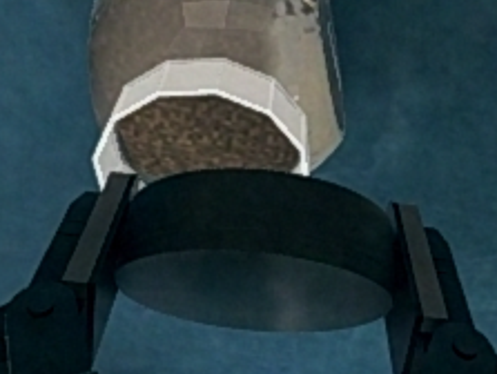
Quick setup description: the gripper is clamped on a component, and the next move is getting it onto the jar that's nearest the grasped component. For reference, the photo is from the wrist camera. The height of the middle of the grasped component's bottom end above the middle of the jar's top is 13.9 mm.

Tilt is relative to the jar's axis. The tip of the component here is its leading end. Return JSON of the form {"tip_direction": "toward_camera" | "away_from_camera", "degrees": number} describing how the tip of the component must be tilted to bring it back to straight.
{"tip_direction": "away_from_camera", "degrees": 21}

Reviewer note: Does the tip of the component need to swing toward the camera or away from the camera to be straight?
The tip needs to swing 21° away from the camera.

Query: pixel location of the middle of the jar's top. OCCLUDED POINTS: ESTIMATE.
(202, 175)

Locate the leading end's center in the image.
(261, 223)

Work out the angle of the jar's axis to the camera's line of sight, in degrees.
46

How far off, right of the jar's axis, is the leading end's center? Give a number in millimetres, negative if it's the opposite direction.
17.0

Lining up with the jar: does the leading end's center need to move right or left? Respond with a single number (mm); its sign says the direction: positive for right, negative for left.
-17.0

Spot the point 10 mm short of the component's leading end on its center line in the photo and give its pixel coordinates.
(256, 266)

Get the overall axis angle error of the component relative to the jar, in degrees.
21

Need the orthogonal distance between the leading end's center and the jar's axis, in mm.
17.0
